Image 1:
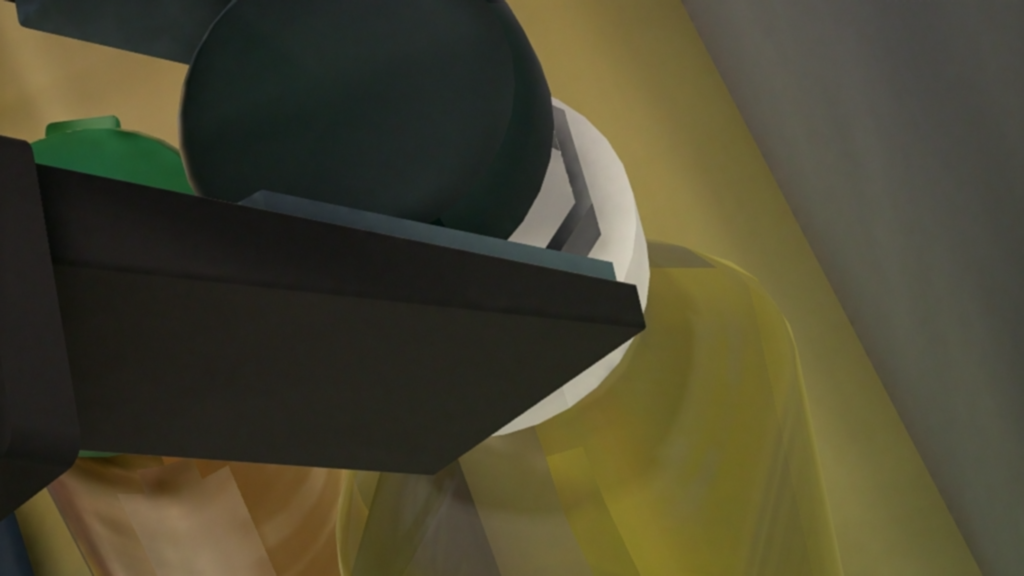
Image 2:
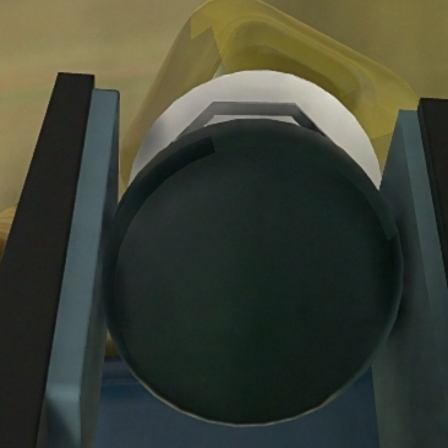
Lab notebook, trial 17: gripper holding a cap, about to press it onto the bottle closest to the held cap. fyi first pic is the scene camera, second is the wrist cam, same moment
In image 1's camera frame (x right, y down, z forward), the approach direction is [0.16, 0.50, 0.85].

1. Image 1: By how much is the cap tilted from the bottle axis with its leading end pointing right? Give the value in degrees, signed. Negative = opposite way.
5

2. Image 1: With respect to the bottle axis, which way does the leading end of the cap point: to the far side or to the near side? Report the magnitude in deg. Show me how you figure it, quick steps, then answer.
Leading end at (375, 140)
10 mm back along its center line: (347, 90)
If it were straight, that would be at (353, 78)
The difference has a component of 8.3 px to the near side
At about 9.62 px/mm, that's 8.3 / 9.62 = 0.9 mm
Its tail end leans asin(0.9 / 10) = 5° that way, so its leading end points to the far side
So: 5 degrees to the far side
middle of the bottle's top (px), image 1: (444, 196)
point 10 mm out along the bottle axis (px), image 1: (424, 137)
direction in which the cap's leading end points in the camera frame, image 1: [0.21, 0.40, 0.89]
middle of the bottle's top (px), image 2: (252, 206)
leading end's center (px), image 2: (248, 260)
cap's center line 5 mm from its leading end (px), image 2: (250, 272)
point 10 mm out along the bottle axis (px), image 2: (249, 219)
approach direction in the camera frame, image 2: [0.09, 0.05, 1.00]
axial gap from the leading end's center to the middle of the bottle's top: 11.6 mm
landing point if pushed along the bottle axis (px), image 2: (251, 241)
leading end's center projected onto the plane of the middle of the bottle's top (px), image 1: (399, 208)
